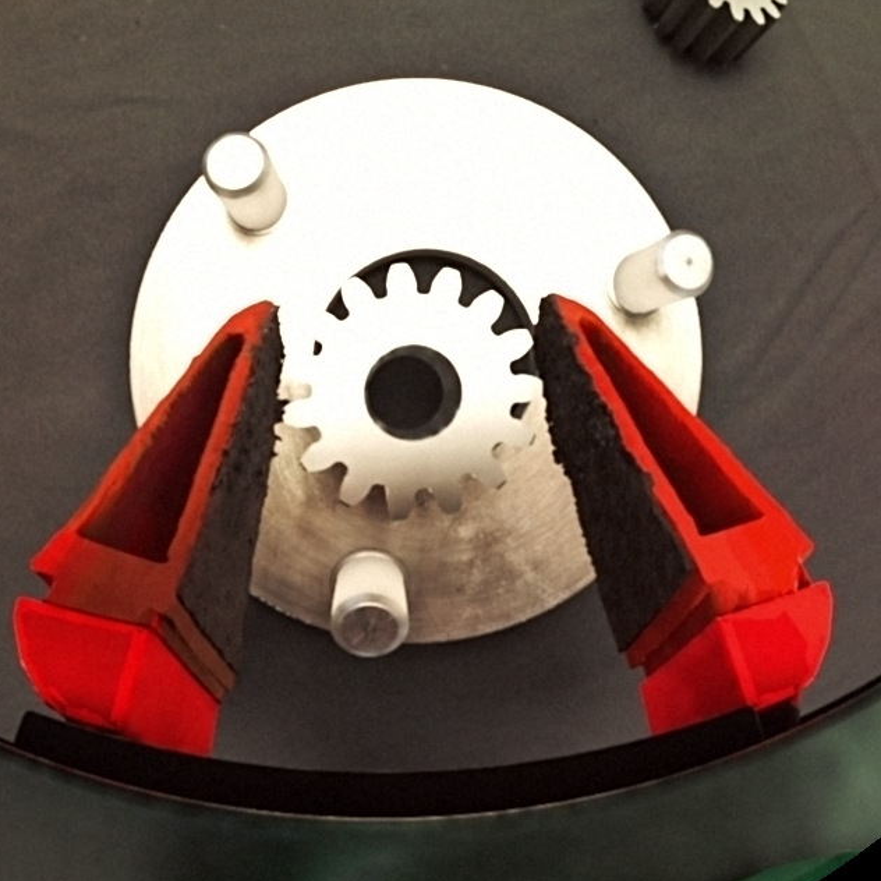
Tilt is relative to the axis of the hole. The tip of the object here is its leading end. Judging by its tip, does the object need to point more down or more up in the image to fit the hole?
up

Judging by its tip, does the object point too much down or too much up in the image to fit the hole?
down

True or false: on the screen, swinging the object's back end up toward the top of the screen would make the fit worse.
True

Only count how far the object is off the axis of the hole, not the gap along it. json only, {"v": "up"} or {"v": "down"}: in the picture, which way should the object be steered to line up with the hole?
{"v": "up"}

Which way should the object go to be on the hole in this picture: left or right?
right

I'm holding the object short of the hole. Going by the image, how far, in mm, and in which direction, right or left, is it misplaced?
5.6 mm, left
